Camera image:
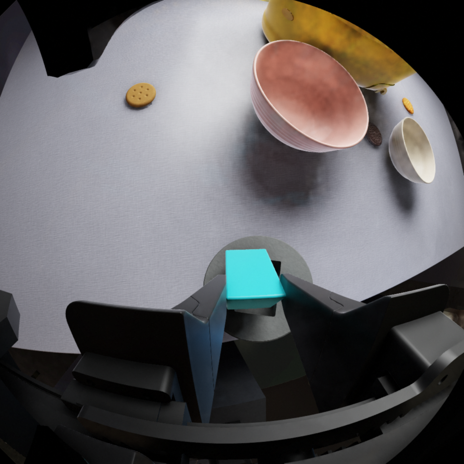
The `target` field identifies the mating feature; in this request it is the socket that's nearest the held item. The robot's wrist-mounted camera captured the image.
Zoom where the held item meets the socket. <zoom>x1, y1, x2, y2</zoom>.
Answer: <zoom>170, 240, 280, 350</zoom>
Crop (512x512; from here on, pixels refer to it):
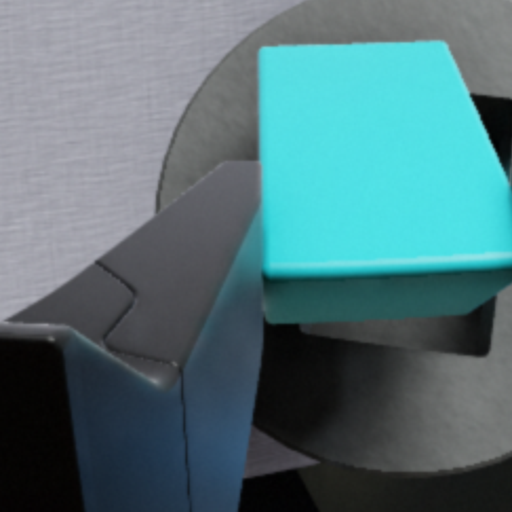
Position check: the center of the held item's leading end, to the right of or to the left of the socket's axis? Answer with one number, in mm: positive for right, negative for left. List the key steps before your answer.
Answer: Leading end at x=360, y=179, socket at x=412, y=213
Gap along the axis ≈ 14.6 mm
Pushed straight in, it lands at x=361, y=202
Its miss has a component of 51.0 px left
Scale that way ≈ 6.4 px/mm
Offset = 51.0 / 6.4 = 8.0 mm
Answer: -8.0
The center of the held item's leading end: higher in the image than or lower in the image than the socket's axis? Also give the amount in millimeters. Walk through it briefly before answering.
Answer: Leading end at x=360, y=179, socket at x=412, y=213
Gap along the axis ≈ 14.6 mm
Pushed straight in, it lands at x=361, y=202
Its miss has a component of 12.6 px toward the top of the picture
Scale that way ≈ 6.21 px/mm
Offset = 12.6 / 6.21 = 2.0 mm
Answer: 2.0 mm higher
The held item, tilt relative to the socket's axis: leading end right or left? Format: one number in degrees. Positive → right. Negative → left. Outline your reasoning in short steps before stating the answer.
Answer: Leading end at x=360, y=179
30 mm back along its center line: x=380, y=110
If it were straight, that would be at x=358, y=113
The difference has a component of 21.9 px right
At about 8.67 px/mm, that's 21.9 / 8.67 = 2.5 mm
Its tail end leans asin(2.5 / 30) = 5° that way, so its leading end points left
Answer: -5
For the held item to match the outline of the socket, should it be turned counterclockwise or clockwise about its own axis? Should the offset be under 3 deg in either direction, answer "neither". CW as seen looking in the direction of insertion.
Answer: Clockwise
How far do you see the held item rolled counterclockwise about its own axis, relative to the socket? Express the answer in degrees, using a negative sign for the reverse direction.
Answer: +12
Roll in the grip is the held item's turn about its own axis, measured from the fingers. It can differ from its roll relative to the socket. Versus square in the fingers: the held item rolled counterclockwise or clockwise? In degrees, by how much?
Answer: 1 deg counterclockwise
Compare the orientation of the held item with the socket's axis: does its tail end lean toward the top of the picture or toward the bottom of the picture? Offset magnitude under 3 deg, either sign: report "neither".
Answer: neither
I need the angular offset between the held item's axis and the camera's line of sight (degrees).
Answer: 16
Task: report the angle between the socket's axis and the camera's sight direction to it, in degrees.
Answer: 13
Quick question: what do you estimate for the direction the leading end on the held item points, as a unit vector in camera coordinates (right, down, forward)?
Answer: [-0.01, 0.46, 0.89]
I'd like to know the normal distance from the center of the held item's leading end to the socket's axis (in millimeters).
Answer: 8.2
